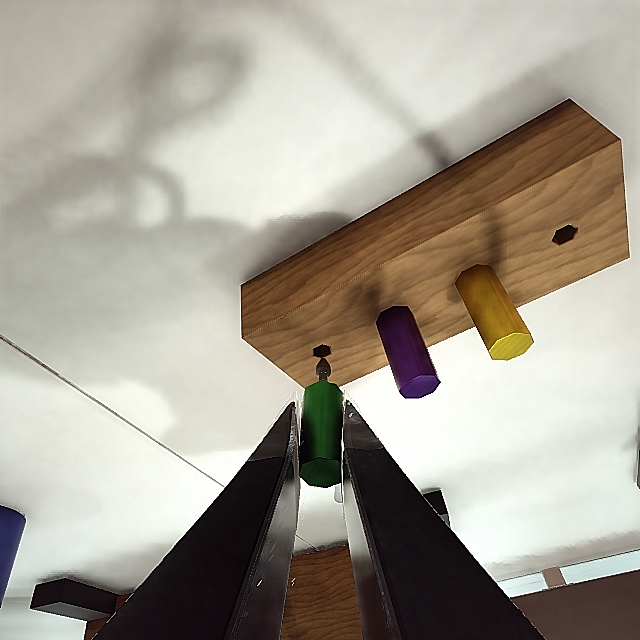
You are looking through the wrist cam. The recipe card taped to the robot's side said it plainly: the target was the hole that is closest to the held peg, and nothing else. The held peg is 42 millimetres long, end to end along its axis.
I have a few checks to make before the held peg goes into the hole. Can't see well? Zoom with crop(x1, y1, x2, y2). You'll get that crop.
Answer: crop(240, 290, 420, 470)
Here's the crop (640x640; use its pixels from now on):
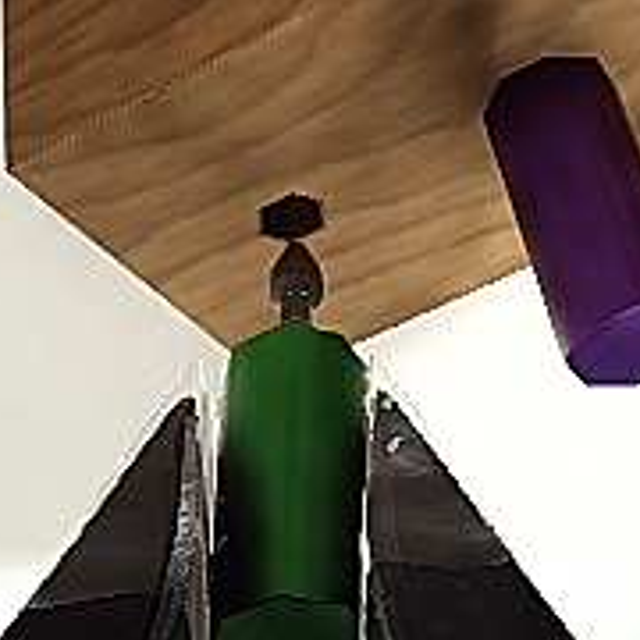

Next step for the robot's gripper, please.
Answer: Swing the held peg's rear end 6° to the right and 14° away from the viewer, pivoting on its leading end. Move the held peg 4 mm away from the viewer. Then slide it straight in.
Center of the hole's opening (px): x=292, y=220
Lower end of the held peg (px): x=296, y=247
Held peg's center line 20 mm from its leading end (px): x=295, y=412
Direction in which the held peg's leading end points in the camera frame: [0.01, -0.56, 0.83]
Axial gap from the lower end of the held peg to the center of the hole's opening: 6 mm
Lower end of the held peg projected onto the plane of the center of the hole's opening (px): x=287, y=193
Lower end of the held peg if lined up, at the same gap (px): x=301, y=273
